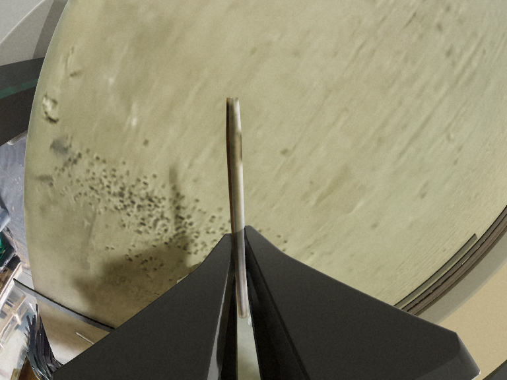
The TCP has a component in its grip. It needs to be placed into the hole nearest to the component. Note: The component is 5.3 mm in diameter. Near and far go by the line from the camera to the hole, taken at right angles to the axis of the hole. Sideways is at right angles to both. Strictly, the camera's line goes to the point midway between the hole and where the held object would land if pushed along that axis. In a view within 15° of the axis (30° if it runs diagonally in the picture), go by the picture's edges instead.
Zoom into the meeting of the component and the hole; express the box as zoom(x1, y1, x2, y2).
zoom(190, 250, 290, 350)
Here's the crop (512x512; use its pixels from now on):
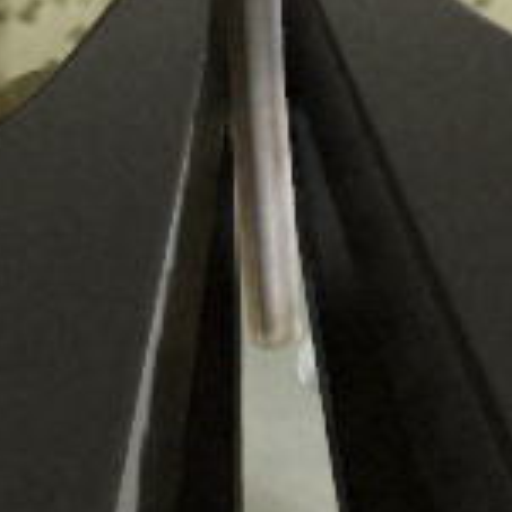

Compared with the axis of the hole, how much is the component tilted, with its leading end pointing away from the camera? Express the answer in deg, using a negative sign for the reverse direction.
-2

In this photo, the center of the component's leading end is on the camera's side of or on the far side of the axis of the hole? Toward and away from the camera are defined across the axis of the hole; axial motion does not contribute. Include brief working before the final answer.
Leading end at (273, 334), hole at (340, 360)
Gap along the axis ≈ 13.8 mm
Pushed straight in, it lands at (308, 391)
Its miss has a component of 14.0 px towards the camera
Scale that way ≈ 8.24 px/mm
Offset = 14.0 / 8.24 = 1.7 mm
Answer: Camera's side

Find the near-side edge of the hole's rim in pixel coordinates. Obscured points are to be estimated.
(359, 392)

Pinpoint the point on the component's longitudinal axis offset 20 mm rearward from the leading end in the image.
(263, 198)

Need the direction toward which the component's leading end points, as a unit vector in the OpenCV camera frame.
[0.01, 0.91, 0.41]

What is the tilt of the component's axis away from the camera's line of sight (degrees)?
36°

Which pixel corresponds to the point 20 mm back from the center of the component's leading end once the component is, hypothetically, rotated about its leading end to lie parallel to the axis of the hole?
(210, 228)

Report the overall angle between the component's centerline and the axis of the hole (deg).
15°
